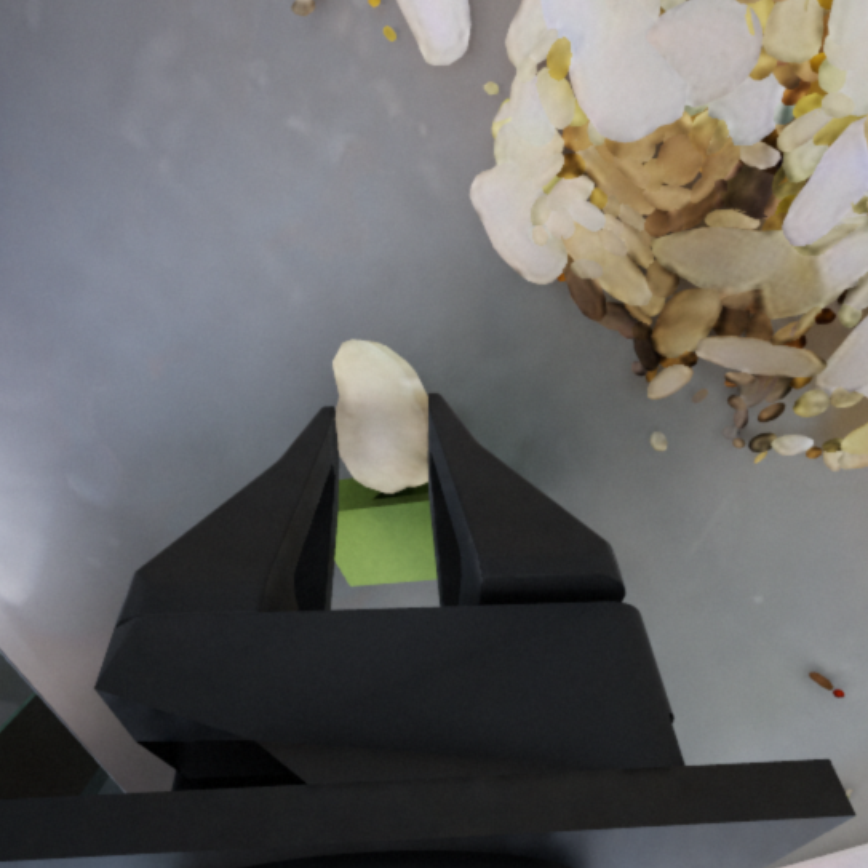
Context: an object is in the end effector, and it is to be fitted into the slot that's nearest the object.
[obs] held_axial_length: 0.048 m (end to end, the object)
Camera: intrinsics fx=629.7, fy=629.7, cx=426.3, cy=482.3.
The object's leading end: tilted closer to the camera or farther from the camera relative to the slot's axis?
farther
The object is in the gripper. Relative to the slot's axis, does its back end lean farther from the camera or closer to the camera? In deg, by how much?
closer, 6 degrees
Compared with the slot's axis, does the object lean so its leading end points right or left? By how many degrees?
left, 10 degrees
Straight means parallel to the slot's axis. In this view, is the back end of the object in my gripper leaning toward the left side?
No
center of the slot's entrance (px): (417, 490)
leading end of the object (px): (394, 491)
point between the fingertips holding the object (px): (381, 419)
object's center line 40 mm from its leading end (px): (371, 368)
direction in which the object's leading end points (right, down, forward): [0.10, 0.70, 0.70]
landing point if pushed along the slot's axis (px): (397, 496)
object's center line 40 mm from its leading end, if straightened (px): (339, 369)
